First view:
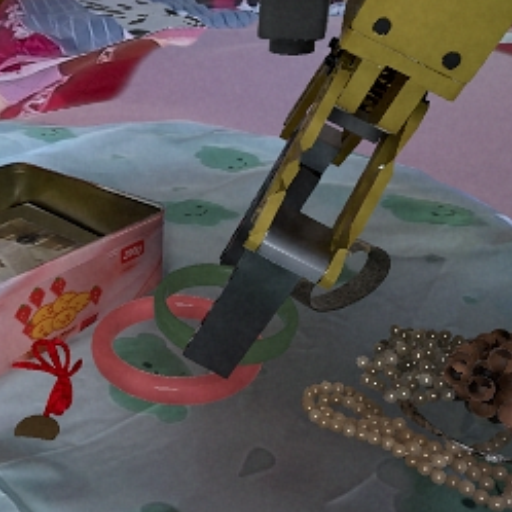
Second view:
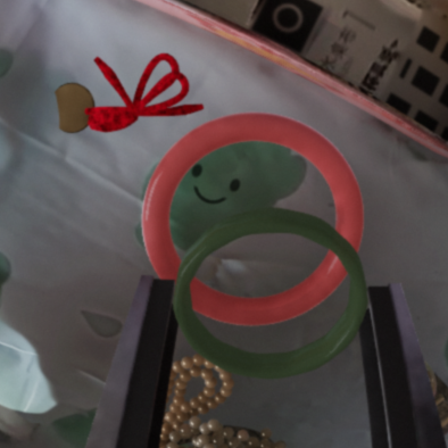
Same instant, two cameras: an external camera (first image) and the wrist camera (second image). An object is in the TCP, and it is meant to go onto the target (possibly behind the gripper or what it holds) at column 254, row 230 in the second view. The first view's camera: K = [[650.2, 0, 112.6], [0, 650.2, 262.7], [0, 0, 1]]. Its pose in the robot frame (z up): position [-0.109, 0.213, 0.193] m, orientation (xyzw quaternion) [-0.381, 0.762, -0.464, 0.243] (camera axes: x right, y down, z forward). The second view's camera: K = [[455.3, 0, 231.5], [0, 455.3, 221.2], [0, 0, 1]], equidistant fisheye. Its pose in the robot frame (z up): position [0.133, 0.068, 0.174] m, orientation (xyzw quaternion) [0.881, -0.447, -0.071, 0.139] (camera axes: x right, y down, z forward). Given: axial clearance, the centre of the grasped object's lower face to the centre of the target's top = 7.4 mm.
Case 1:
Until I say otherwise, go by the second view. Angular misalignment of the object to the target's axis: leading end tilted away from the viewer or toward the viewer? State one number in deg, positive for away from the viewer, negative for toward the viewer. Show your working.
Leading end at (270, 291)
10 mm back along its center line: (271, 306)
If it were straight, that would be at (272, 303)
The difference has a component of 2.8 px away from the viewer
At about 2.48 px/mm, that's 2.8 / 2.48 = 1.1 mm
Its tail end leans asin(1.1 / 10) = 6° that way, so its leading end points toward the viewer
=> -6
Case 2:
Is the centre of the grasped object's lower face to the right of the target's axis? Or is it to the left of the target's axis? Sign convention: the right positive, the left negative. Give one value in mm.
+2.3
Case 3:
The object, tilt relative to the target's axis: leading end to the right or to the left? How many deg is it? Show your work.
Leading end at (270, 291)
10 mm back along its center line: (271, 306)
If it were straight, that would be at (272, 303)
The difference has a component of 1.7 px to the left
At about 2.85 px/mm, that's 1.7 / 2.85 = 0.6 mm
Its tail end leans asin(0.6 / 10) = 3° that way, so its leading end points to the right
=> right, 3 deg
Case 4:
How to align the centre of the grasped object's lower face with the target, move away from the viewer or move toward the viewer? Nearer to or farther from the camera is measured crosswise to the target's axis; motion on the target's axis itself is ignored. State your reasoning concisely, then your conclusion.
The second view: leading end at (270, 291), target at (254, 230)
The first view: leading end at (222, 321), target at (176, 333)
Let g be the gap along the axis, d the offset away from the second view's camera, and s the offset to the right in the second view
s ≈ 2.3 mm
In the second view it looks 23.1 mm out along the axis: 0.33 g + 0.94 d - 0.02 s = 23.1
In the first view it looks 7.0 mm out along the axis: 0.84 g - 0.02 d + 0.54 s = 7.0
Solving: g = 7.4 mm, d = 22.0 mm
=> toward
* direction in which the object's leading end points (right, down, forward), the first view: [-0.09, 0.85, 0.52]
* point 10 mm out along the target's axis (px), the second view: (255, 239)
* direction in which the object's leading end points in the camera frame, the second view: [0.04, -0.42, 0.91]
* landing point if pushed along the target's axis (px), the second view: (268, 282)
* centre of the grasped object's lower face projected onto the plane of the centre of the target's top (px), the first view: (221, 334)
